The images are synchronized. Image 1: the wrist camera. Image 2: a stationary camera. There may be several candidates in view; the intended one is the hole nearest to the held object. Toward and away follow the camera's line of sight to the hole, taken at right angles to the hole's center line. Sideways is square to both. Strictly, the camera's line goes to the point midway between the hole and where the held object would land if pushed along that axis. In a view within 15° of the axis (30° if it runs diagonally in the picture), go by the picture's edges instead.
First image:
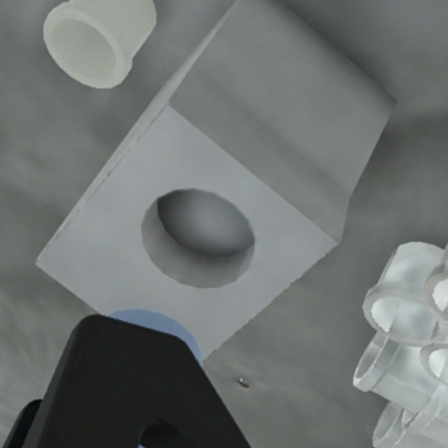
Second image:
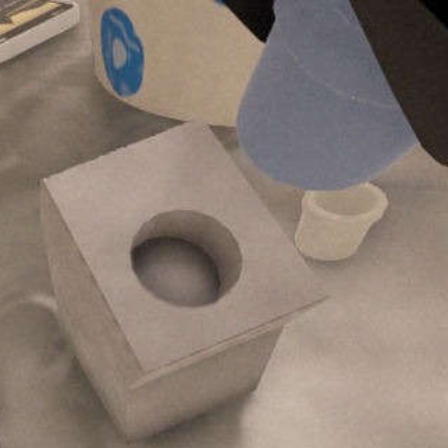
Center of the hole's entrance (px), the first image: [197, 240]
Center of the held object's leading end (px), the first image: [144, 353]
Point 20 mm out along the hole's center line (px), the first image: [166, 307]
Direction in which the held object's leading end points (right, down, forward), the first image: [0.15, -0.57, 0.81]
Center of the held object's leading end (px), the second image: [316, 125]
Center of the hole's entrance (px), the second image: [185, 256]
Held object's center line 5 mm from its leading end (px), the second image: [343, 90]
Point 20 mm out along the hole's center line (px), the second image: [230, 191]
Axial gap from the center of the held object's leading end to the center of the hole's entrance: 35 mm
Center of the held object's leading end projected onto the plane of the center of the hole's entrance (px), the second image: [200, 268]
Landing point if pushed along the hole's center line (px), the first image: [203, 224]
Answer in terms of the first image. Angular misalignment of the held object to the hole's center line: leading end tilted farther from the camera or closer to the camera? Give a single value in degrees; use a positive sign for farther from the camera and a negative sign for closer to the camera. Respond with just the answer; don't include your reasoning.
0
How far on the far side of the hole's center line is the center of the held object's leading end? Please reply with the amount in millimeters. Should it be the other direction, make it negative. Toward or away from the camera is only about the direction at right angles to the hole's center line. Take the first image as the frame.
-4
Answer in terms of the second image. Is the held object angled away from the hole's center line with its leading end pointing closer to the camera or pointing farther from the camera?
Farther
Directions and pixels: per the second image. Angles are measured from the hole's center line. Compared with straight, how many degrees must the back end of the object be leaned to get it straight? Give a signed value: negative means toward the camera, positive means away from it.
+6°
